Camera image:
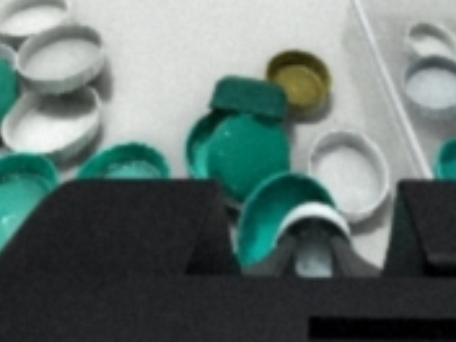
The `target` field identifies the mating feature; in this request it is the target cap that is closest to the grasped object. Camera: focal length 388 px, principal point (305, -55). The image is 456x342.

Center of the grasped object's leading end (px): (314, 240)
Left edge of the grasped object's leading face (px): (277, 236)
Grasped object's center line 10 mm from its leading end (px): (313, 259)
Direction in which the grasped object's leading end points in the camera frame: [0.05, 0.11, 0.99]
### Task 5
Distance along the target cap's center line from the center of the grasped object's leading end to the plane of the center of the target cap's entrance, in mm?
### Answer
Hard to tell at this size: about 10 to 30 mm. A closer look would settle it.
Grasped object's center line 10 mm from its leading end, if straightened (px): (321, 250)
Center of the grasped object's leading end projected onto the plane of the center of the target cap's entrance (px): (304, 226)
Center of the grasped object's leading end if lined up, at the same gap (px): (298, 249)
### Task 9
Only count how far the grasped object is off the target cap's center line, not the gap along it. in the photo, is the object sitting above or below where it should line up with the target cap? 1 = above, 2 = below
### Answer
1
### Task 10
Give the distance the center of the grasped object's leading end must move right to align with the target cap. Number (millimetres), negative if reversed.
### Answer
-5.7
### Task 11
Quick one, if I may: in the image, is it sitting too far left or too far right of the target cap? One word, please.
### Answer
right
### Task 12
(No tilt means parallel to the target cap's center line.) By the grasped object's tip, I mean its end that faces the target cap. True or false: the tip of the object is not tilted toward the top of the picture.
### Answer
False
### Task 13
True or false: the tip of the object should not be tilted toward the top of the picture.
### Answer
True
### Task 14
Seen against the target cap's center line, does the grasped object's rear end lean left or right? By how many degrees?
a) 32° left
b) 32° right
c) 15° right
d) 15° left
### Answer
d
